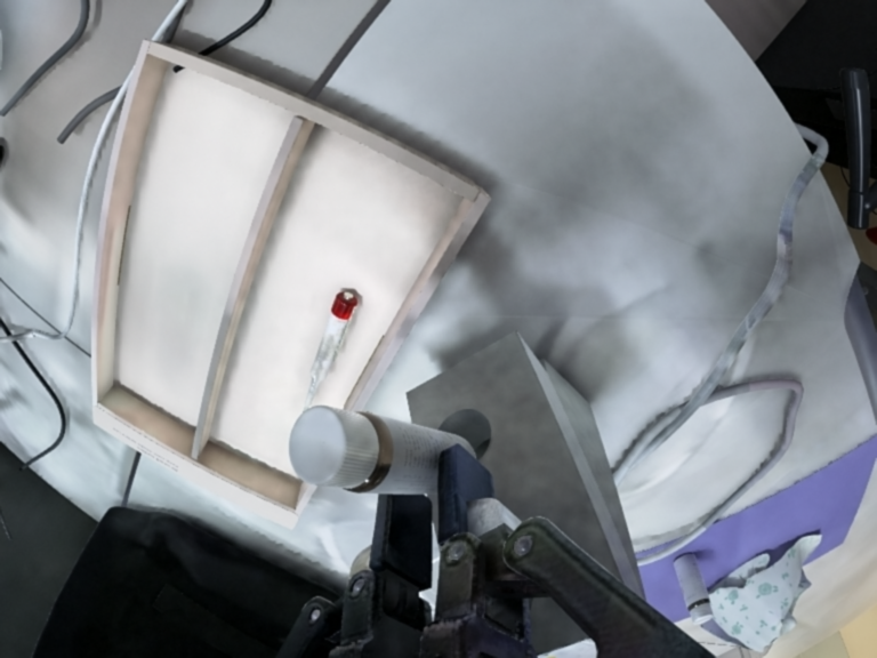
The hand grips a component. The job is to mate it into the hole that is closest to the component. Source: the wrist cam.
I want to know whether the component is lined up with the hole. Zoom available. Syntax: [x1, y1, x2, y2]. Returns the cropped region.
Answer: [260, 260, 590, 590]
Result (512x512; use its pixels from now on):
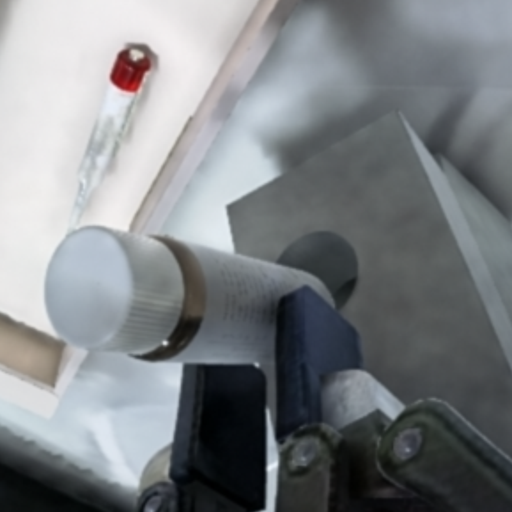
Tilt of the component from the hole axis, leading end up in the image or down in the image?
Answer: up
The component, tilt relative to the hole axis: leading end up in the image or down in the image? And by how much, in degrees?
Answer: up, 11°
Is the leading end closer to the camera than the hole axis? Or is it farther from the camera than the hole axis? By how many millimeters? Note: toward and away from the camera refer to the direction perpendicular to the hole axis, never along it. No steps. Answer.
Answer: closer, 15.2 mm
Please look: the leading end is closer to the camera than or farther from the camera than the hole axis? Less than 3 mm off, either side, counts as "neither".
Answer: closer
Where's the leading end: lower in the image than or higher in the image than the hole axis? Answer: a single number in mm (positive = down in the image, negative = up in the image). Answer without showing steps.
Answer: 11.5
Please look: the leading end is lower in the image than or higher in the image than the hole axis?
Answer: lower
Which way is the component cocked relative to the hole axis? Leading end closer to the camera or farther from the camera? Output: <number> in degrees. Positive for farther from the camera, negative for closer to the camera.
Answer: 11
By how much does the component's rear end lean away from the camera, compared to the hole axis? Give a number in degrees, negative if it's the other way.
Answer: -11
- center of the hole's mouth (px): (312, 277)
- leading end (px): (296, 317)
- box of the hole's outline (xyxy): [269, 231, 358, 325]
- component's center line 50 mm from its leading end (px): (179, 302)
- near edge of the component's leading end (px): (331, 339)
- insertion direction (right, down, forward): [0.51, 0.53, 0.67]
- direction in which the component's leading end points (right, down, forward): [0.48, 0.31, 0.82]
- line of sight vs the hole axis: 36°
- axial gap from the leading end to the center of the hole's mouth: 17.0 mm
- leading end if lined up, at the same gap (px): (282, 255)
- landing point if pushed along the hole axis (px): (326, 335)
